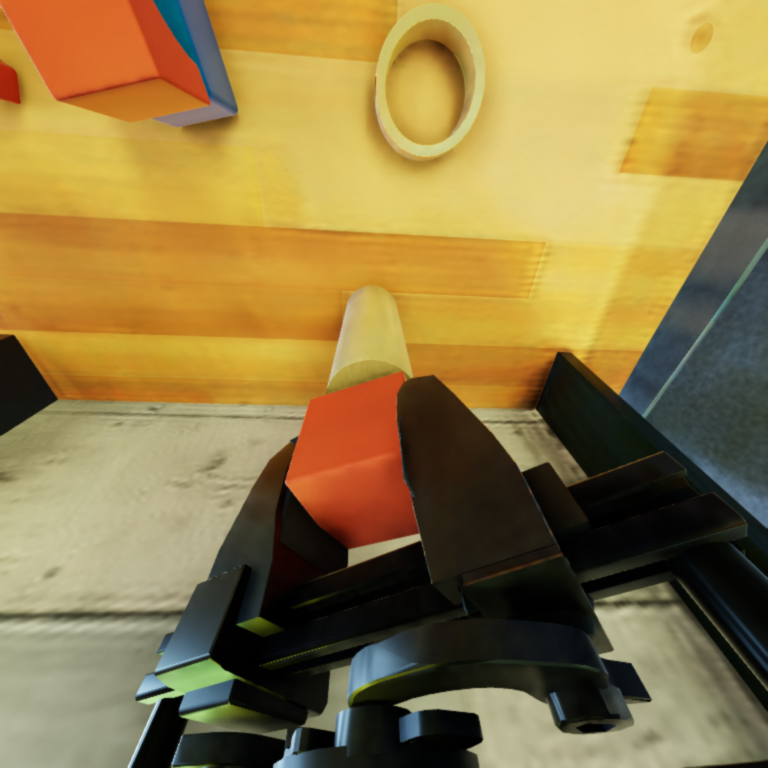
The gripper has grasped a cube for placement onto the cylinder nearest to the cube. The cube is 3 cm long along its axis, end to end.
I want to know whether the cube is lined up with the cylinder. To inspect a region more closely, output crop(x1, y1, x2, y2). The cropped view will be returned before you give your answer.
crop(250, 290, 500, 540)
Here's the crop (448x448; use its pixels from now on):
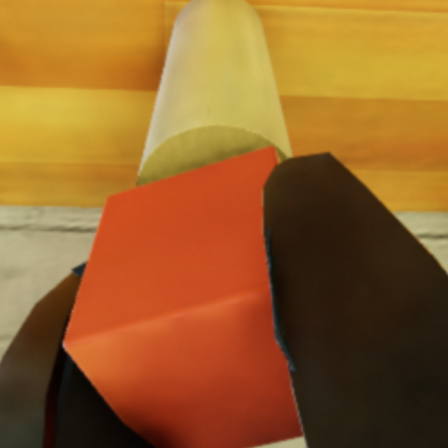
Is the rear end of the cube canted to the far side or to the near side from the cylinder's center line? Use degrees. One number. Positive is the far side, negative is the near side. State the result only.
-0.5
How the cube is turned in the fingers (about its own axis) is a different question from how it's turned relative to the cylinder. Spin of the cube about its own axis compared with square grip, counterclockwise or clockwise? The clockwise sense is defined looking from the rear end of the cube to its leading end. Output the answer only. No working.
clockwise
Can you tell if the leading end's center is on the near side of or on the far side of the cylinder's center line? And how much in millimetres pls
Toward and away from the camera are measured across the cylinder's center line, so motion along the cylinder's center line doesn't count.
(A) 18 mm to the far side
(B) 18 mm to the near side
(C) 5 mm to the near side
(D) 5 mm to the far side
D
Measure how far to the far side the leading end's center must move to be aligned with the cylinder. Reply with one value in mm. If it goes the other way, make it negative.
-5
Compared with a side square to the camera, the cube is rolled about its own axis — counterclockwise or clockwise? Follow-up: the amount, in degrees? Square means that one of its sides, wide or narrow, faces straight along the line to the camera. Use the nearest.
counterclockwise, 20.0°
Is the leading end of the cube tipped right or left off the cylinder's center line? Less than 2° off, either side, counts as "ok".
ok
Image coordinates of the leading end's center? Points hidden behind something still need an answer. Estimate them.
(218, 236)
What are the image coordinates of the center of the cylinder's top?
(218, 197)
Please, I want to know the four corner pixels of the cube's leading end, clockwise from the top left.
(105, 194), (274, 142), (319, 273), (174, 312)
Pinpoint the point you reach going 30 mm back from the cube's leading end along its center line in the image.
(218, 386)
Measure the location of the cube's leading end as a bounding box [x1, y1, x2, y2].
[105, 142, 319, 312]
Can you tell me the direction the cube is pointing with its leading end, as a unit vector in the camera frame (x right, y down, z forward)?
[-0.03, -0.53, 0.85]
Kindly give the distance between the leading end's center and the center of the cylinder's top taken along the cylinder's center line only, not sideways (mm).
5 mm
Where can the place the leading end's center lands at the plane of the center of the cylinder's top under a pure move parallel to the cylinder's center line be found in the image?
(218, 219)
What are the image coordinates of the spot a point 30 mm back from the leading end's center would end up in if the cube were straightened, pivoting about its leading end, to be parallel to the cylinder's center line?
(219, 387)
